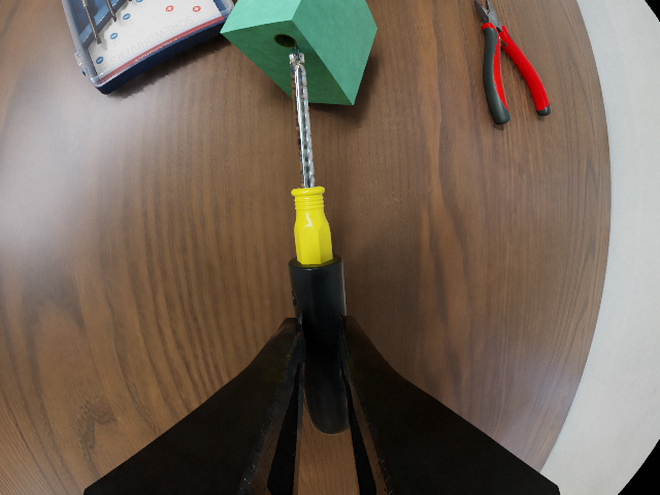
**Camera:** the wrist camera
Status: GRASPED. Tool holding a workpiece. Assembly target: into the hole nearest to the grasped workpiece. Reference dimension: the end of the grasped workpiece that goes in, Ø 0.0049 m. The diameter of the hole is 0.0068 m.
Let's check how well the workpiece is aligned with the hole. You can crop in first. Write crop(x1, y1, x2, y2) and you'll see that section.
crop(210, 20, 340, 150)
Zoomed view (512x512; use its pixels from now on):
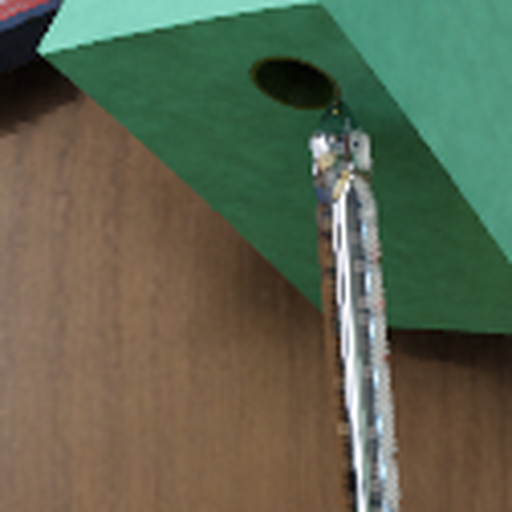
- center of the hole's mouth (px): [295, 83]
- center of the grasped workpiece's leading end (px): [337, 100]
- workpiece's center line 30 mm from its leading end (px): [365, 444]
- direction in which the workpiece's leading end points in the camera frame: [-0.09, -0.97, -0.24]
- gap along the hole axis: 0.6 mm
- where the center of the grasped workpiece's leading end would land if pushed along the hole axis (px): [339, 95]
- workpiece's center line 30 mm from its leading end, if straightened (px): [213, 417]

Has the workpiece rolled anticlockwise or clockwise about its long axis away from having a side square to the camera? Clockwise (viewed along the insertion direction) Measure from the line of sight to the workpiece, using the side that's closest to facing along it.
anticlockwise

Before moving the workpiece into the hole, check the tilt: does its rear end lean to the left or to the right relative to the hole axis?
right

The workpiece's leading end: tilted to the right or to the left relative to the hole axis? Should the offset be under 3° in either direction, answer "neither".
left

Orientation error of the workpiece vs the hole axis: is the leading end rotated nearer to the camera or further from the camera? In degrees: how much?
nearer, 5°

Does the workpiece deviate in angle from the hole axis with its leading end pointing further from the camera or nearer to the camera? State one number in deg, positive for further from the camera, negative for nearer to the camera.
-5
